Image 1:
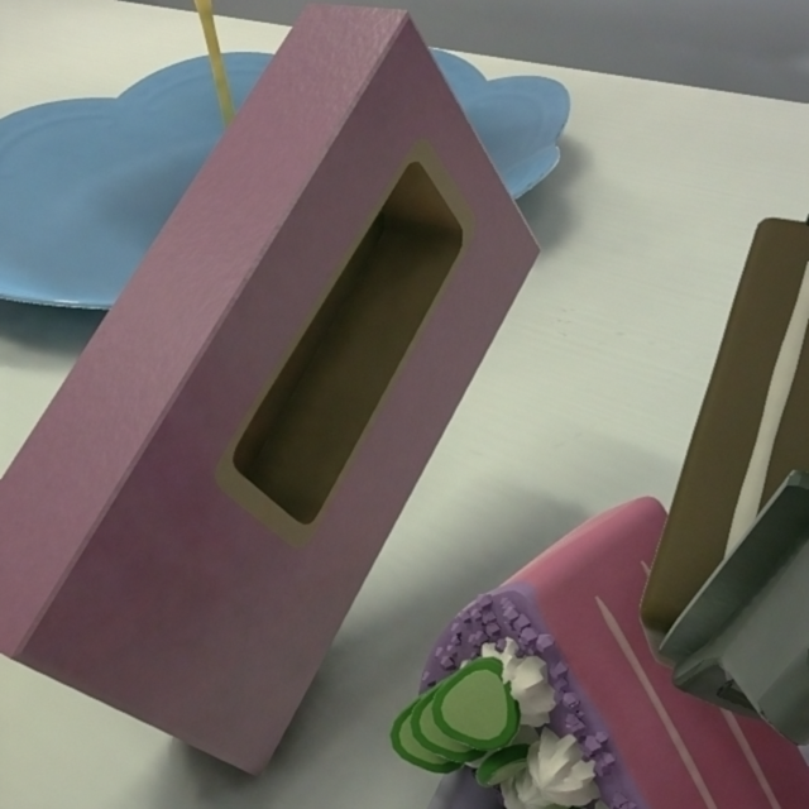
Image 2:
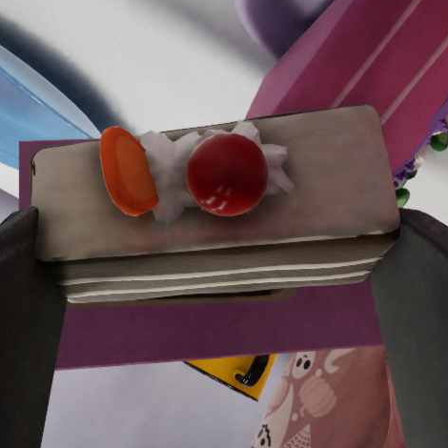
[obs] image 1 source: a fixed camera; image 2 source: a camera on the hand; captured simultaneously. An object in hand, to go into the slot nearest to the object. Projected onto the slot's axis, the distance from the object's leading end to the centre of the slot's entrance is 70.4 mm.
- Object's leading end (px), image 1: (703, 434)
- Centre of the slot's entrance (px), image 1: (358, 340)
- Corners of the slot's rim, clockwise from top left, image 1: (411, 147), (470, 240), (308, 531), (226, 462)
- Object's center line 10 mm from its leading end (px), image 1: (771, 450)
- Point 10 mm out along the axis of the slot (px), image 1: (401, 352)
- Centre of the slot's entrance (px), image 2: (178, 254)
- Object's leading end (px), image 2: (211, 238)
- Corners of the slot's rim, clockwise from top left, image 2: (69, 214), (276, 204), (285, 293), (71, 307)
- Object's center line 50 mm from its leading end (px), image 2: (212, 150)
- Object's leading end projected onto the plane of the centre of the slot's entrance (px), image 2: (183, 269)
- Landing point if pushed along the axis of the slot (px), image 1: (343, 334)

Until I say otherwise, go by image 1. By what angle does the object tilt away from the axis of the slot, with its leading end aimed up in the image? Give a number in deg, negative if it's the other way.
-3

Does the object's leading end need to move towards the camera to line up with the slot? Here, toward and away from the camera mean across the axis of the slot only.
No

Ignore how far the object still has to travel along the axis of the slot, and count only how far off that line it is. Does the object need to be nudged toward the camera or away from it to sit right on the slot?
Away from it

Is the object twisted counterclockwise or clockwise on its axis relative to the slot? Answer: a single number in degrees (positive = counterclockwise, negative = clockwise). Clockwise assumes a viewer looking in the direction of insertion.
1

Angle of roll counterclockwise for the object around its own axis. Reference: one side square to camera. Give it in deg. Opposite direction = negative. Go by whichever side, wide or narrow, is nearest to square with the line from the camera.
-22

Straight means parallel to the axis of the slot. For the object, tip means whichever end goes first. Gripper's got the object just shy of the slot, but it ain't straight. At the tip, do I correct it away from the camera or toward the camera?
Away

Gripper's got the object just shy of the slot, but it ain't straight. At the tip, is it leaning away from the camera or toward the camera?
Toward

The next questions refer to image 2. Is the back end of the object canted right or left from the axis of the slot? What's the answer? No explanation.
Left

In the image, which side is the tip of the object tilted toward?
Right
